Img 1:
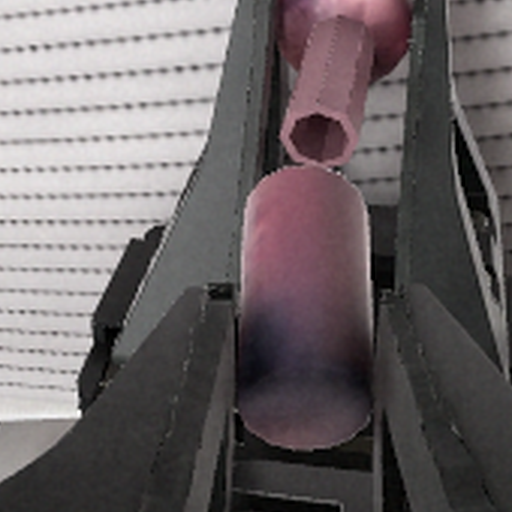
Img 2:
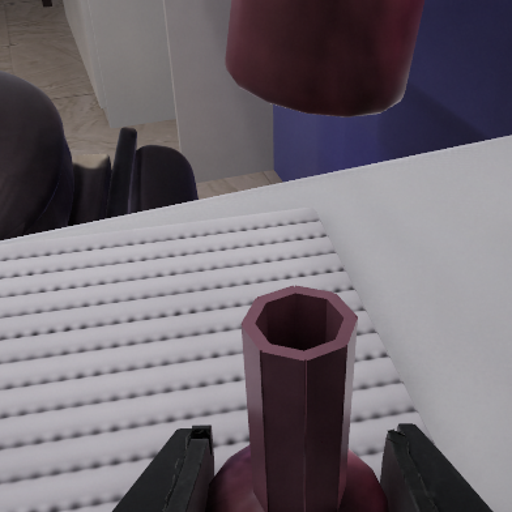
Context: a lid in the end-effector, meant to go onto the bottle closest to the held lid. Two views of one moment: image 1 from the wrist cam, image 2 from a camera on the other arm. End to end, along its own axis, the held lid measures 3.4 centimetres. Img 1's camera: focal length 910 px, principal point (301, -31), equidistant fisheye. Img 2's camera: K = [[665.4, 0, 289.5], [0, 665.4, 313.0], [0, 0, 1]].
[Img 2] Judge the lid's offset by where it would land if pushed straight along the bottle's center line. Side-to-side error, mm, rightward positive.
0.9 mm

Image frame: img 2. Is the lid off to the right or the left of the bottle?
It's off to the right.

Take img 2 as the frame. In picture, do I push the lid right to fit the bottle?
No

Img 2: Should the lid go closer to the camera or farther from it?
Closer

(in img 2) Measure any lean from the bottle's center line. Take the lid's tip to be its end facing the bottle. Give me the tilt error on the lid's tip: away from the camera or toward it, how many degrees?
Toward the camera, 2°

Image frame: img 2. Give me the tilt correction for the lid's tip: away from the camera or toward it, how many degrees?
Away from the camera, 2°

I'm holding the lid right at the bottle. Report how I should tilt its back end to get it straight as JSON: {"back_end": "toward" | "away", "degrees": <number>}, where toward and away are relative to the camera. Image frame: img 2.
{"back_end": "toward", "degrees": 2}

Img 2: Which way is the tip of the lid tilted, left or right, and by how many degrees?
Left, 8 degrees

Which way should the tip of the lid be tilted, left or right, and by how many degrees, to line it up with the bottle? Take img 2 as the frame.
Right, 8 degrees
